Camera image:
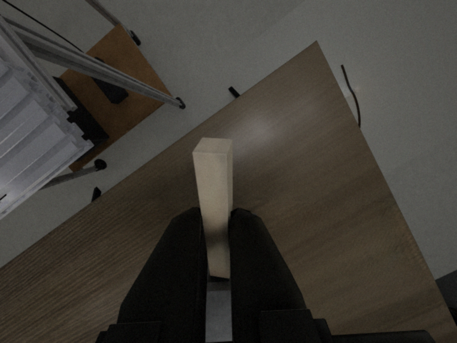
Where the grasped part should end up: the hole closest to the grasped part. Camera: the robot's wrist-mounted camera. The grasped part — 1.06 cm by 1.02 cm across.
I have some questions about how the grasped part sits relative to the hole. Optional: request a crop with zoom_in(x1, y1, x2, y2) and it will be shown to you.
zoom_in(150, 170, 280, 300)
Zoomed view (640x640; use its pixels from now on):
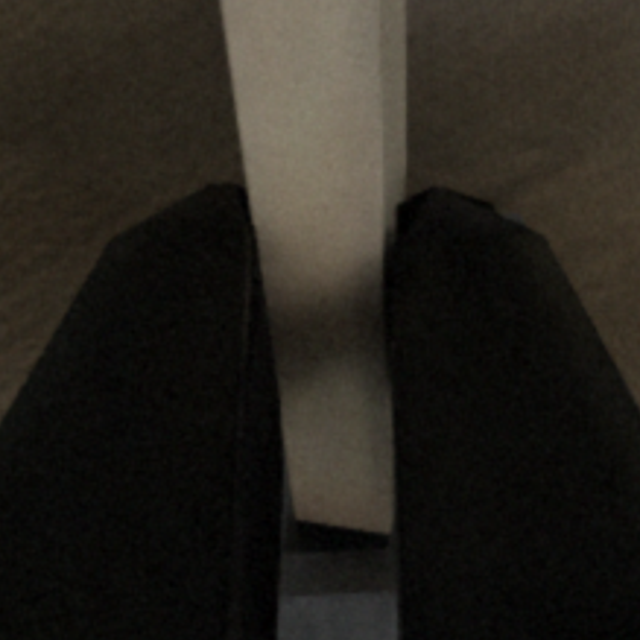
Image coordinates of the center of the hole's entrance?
[339, 507]
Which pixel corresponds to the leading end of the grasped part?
[353, 476]
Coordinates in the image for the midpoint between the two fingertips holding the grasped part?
[332, 261]
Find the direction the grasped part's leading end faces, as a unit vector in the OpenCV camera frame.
[0.02, 0.83, 0.56]
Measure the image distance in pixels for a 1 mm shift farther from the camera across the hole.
7.1
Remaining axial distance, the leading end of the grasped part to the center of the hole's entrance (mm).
6.2 mm
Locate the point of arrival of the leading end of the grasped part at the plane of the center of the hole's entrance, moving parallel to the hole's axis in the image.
[356, 525]
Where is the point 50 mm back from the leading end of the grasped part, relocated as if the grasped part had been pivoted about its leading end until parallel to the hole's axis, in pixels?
[319, 15]
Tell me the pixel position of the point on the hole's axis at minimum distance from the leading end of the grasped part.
[335, 459]
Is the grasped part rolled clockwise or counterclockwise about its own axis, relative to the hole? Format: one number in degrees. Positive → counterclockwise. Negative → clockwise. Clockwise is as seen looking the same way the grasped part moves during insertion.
-11
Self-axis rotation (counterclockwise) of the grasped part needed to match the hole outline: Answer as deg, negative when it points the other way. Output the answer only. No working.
+11
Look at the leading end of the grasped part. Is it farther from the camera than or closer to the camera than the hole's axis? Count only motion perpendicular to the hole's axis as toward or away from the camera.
Closer
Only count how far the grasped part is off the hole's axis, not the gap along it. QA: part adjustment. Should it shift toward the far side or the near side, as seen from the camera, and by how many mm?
Far side, 2.7 mm
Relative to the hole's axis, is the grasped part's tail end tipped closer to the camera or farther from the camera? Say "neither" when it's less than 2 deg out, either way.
Closer
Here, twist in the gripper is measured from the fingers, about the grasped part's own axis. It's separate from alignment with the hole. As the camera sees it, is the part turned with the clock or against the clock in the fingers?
with
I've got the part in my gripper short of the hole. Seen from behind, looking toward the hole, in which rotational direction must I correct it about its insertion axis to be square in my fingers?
Counter-clockwise
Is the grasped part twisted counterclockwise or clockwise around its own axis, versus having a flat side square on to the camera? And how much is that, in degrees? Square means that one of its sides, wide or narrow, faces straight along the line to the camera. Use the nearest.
Clockwise, 15 deg
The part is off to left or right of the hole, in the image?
Right
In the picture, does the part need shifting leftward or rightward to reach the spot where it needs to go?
It needs shifting leftward.
